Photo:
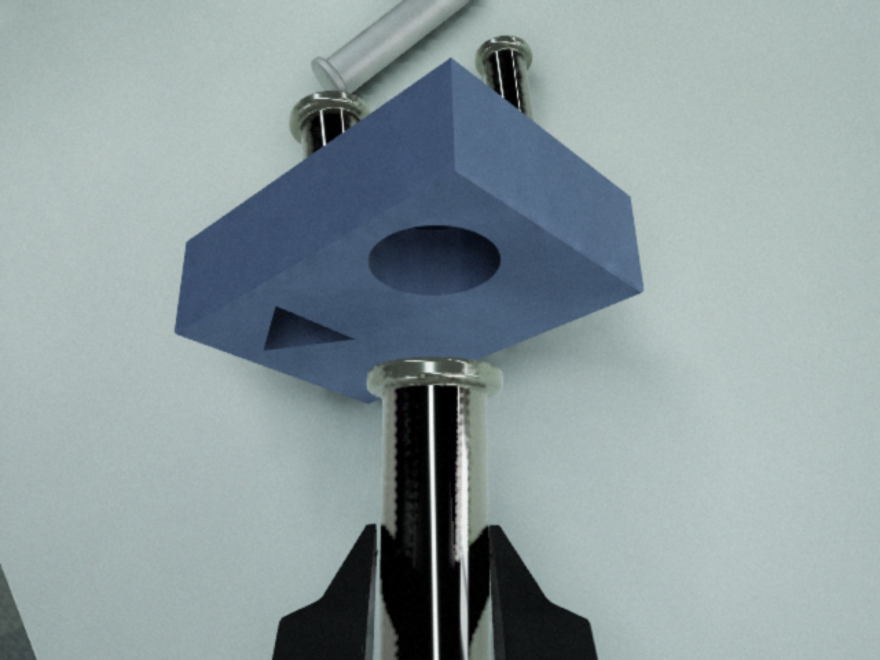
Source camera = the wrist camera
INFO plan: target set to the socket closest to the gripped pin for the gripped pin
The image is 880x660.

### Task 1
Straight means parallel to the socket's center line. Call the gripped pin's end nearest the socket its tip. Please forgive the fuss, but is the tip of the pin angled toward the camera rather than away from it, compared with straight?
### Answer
Yes

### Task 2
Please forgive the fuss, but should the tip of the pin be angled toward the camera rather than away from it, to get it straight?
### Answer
No

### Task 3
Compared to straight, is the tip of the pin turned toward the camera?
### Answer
Yes

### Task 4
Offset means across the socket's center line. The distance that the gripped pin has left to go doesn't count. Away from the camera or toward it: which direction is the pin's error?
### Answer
Toward the camera.

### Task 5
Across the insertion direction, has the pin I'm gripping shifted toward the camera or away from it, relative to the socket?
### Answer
It has shifted toward the camera.

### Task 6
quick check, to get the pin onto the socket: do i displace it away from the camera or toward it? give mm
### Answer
away from the camera, 1.8 mm
